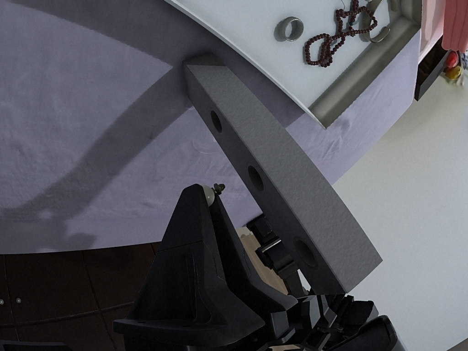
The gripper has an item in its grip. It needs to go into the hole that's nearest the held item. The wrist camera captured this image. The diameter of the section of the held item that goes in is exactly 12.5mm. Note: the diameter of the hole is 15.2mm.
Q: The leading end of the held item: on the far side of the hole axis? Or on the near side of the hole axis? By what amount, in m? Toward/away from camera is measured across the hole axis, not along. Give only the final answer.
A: far side, 0.014 m
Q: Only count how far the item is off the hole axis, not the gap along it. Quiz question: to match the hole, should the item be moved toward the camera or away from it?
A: Toward it
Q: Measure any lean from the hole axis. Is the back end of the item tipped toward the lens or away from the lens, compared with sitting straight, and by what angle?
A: Toward the lens, 8°
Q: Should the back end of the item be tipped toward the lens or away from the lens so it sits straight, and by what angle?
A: Away from the lens, 8°
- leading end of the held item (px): (224, 185)
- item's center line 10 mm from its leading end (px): (208, 193)
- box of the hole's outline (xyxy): [248, 165, 263, 192]
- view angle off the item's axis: 71 degrees
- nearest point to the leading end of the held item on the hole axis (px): (233, 190)
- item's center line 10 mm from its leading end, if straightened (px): (208, 193)
